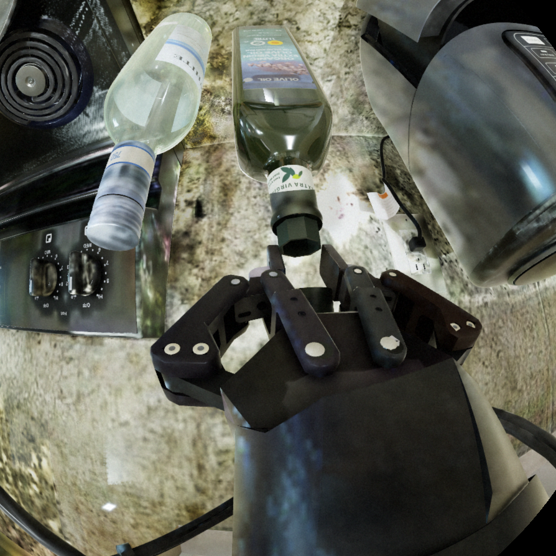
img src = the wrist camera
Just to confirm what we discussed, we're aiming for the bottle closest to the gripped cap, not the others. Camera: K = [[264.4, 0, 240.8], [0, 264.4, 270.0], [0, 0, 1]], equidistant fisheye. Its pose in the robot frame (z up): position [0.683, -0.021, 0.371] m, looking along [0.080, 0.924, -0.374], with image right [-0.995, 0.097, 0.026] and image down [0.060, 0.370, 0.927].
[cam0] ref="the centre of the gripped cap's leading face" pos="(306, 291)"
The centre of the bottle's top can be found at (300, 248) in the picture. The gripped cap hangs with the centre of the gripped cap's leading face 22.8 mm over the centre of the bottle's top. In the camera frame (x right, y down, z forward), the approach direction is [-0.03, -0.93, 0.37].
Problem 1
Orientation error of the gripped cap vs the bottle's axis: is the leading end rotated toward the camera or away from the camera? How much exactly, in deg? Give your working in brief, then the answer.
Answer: If it were straight, the gripped cap would be seen about 74° from end-on
It's seen about 81° from end-on
Its back end leans 81 - 74 = 7° away from the camera, so its leading end points toward the camera
Answer: toward, 7°
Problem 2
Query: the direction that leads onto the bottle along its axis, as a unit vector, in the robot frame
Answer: [0.00, 0.00, -1.00]
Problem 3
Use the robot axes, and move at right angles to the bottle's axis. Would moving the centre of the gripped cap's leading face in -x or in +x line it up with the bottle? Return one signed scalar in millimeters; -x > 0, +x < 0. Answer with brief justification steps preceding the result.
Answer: Move right ≈ -0.3 mm, along [-0.99, -0.16, 0.00]
Move away from the camera ≈ -11.9 mm, along [-0.16, 0.99, 0.00]
x: -0.3 × -0.99 + -11.9 × -0.16 = 2.2 mm
Answer: -2.2
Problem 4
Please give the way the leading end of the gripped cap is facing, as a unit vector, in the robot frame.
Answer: [-0.01, -0.14, -0.99]
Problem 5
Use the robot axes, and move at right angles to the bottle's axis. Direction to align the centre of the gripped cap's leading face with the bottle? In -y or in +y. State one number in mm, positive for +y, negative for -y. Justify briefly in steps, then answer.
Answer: Move right ≈ -0.3 mm, along [-0.99, -0.16, 0.00]
Move away from the camera ≈ -11.9 mm, along [-0.16, 0.99, 0.00]
y: -0.3 × -0.16 + -11.9 × 0.99 = -11.7 mm
Answer: -11.7
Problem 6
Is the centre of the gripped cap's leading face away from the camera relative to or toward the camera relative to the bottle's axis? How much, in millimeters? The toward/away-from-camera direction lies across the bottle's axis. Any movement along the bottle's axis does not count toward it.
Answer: away, 11.9 mm
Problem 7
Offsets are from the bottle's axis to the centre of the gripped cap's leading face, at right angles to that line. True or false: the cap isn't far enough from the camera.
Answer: False
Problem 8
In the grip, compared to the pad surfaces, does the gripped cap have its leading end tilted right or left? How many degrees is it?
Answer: Hard to tell from this view: somewhere between 31° left and 9° right. I'd look again from closer, or from another side.
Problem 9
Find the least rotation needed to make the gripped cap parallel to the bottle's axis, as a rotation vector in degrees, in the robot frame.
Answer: [8, -1, 0]
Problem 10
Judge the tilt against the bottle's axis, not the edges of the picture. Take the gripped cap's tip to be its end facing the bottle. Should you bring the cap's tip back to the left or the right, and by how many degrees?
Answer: The left, 2°
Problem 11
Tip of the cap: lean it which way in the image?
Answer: Left
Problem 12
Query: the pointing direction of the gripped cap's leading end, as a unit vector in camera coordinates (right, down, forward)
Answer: [-0.03, -0.97, 0.24]
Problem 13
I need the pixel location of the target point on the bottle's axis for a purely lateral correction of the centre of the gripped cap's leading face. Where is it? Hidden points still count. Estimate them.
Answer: (304, 285)
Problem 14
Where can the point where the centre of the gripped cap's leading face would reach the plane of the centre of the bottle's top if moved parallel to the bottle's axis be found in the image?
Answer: (301, 256)
